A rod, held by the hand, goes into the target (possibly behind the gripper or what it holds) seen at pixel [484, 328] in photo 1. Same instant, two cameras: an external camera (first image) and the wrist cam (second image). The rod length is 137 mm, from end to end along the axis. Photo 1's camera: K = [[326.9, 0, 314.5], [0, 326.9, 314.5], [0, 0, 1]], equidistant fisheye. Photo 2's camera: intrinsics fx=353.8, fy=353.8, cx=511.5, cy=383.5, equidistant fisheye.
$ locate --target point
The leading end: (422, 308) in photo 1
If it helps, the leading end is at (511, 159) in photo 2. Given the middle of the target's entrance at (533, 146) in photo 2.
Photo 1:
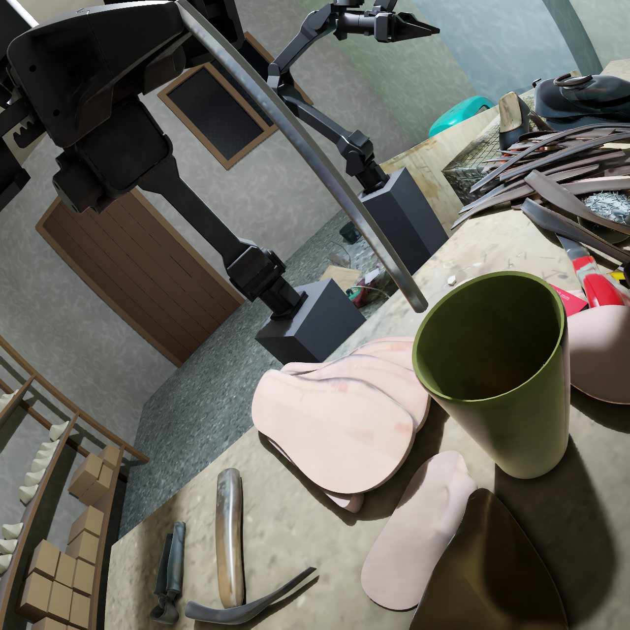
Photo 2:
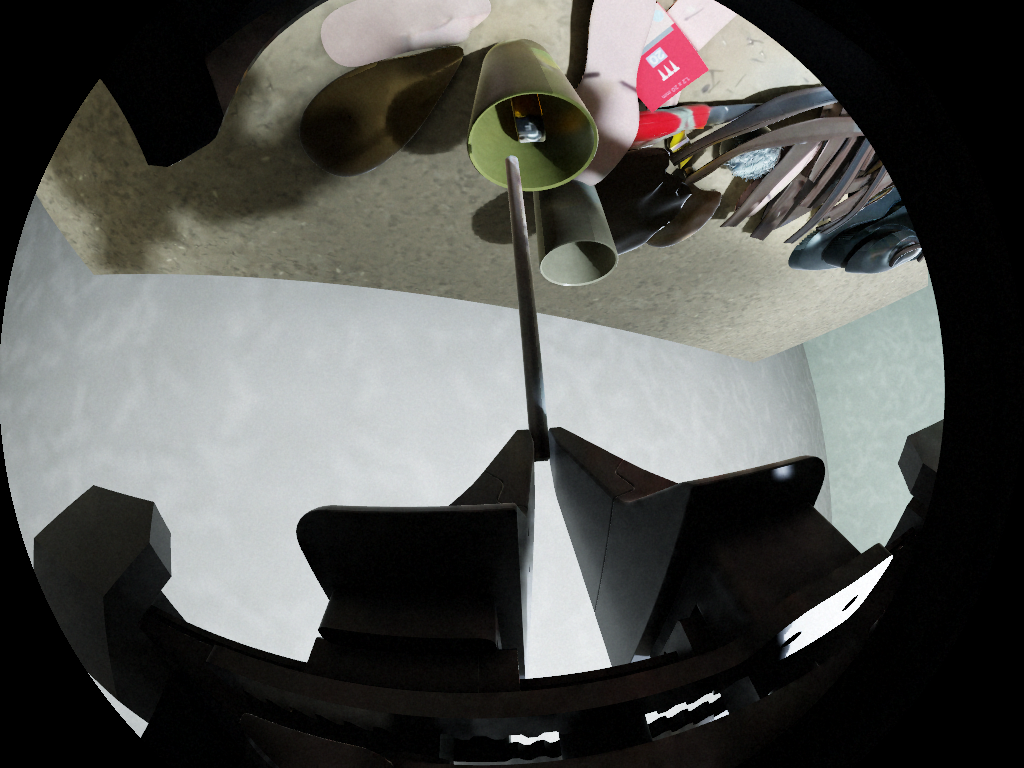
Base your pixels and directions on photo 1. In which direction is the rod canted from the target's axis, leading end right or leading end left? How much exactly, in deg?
1° left

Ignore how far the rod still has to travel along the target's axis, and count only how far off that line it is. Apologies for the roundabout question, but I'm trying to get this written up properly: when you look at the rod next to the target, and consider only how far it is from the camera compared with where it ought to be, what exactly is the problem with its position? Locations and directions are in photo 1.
It's too close to the camera

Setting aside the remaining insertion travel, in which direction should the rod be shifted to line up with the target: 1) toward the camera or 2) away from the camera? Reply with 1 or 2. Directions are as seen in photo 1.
2
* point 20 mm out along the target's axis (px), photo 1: (468, 296)
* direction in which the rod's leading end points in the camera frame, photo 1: [0.60, 0.67, 0.44]
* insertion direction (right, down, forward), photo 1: [0.62, 0.66, 0.43]
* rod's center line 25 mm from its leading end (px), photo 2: (515, 192)
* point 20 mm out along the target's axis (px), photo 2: (537, 166)
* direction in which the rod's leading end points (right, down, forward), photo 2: [-0.07, -0.96, 0.27]
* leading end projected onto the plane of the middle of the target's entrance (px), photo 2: (508, 129)
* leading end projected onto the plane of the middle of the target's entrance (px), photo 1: (450, 353)
